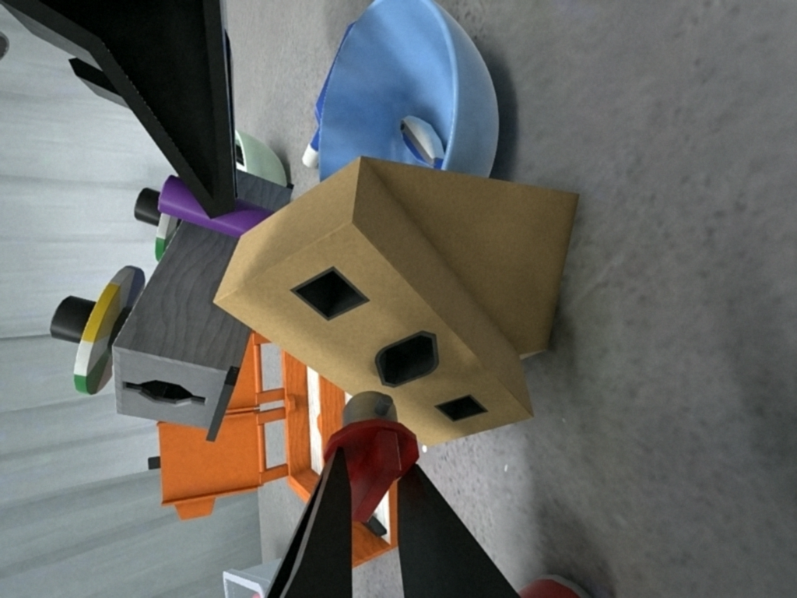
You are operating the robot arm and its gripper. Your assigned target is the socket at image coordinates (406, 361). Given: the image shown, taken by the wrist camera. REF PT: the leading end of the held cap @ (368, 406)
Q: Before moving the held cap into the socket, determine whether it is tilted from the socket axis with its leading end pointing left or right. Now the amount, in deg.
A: Left, 6.1 deg
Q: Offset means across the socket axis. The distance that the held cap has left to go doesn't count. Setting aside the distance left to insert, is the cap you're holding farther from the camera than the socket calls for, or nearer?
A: Farther
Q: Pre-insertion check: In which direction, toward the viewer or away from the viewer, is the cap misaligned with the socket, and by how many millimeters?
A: Away from the viewer, 7 mm
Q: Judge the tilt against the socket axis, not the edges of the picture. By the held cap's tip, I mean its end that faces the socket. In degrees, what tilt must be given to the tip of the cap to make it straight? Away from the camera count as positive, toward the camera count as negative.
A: -13.6°
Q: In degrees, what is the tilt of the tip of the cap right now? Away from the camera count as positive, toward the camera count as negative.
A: +13.6°
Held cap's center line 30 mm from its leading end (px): (374, 495)
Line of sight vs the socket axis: 55.4 deg
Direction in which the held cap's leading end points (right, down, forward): [-0.11, -0.55, 0.83]
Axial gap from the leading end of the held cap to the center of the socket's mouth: 12 mm
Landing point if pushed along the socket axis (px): (370, 372)
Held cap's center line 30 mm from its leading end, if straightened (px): (363, 508)
